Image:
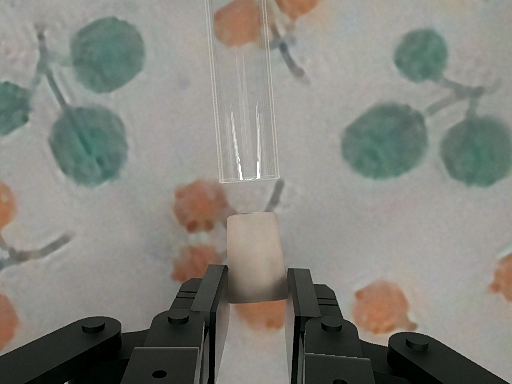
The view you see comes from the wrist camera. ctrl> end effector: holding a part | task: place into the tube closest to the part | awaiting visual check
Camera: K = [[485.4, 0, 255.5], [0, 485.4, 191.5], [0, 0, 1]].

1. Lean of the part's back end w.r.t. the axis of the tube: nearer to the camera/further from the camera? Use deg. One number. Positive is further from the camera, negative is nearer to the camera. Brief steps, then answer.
Leading end at (251, 215)
20 mm back along its center line: (256, 278)
If it were straight, that would be at (256, 276)
The difference has a component of 2.4 px nearer to the camera
At about 0.63 px/mm, that's 2.4 / 0.63 = 3.8 mm
Its back end leans asin(3.8 / 20) = 11° that way, so its leading end points further from the camera
Final answer: -11

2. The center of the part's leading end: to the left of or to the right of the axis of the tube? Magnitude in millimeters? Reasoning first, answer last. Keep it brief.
Leading end at (251, 215), tube at (249, 180)
Gap along the axis ≈ 11.1 mm
Pushed straight in, it lands at (249, 180)
Its miss has a component of 0.7 px to the left
Scale that way ≈ 3.1 px/mm
Offset = 0.7 / 3.1 = 0.2 mm
Final answer: left, 0.2 mm

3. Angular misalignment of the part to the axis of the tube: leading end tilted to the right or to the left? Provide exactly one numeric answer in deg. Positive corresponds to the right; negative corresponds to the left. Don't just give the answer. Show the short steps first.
Leading end at (251, 215)
20 mm back along its center line: (256, 278)
If it were straight, that would be at (256, 276)
The difference has a component of 0.2 px to the left
At about 3.14 px/mm, that's 0.2 / 3.14 = 0.1 mm
Its back end leans asin(0.1 / 20) = 0° that way
Final answer: 0

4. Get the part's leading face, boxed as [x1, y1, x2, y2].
[227, 211, 276, 218]

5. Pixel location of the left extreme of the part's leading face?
(226, 217)

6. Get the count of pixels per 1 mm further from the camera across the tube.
0.0

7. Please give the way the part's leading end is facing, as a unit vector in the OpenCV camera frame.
[-0.08, -0.98, 0.16]
